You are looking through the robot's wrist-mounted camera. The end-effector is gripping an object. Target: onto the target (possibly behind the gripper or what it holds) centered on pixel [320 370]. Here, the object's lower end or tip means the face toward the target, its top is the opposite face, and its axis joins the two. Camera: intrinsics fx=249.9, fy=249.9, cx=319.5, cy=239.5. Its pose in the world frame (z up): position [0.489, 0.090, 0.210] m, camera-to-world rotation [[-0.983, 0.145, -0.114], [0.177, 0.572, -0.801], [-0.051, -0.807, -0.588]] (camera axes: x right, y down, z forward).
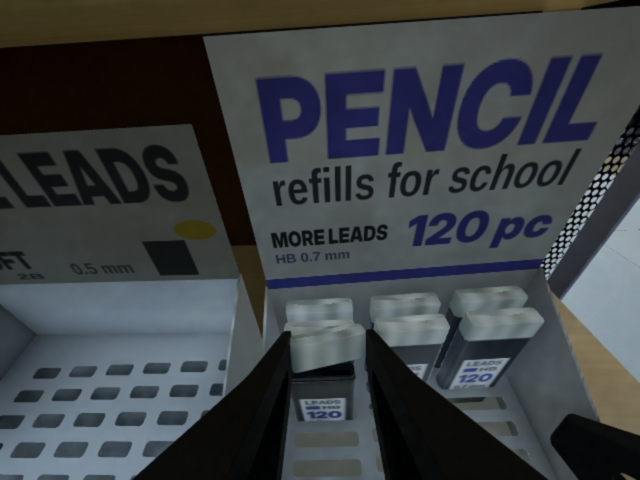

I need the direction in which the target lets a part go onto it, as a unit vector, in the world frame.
[0.00, 0.00, -1.00]
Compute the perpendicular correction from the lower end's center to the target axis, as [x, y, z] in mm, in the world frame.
[4.0, -2.3, 0.0]
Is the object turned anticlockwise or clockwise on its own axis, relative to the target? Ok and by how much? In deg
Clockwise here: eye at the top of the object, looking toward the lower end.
16° anticlockwise
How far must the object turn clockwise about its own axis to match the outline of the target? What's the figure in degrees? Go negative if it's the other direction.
16
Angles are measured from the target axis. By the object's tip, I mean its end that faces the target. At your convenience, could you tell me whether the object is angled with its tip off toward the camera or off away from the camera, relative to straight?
Toward
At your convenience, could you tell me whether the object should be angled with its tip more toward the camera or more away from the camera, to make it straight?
Away
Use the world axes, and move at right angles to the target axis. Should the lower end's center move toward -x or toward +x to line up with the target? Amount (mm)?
4.0 mm +x
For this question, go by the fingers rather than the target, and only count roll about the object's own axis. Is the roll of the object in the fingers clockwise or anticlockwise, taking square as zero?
anticlockwise
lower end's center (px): (329, 359)
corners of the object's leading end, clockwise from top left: (290, 360), (360, 345), (368, 357), (293, 374)
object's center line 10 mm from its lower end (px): (328, 338)
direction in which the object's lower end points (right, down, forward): [0.04, 0.97, 0.22]
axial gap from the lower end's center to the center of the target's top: 12.2 mm
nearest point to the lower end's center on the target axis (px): (318, 355)
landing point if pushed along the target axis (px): (329, 373)
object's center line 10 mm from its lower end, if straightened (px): (328, 345)
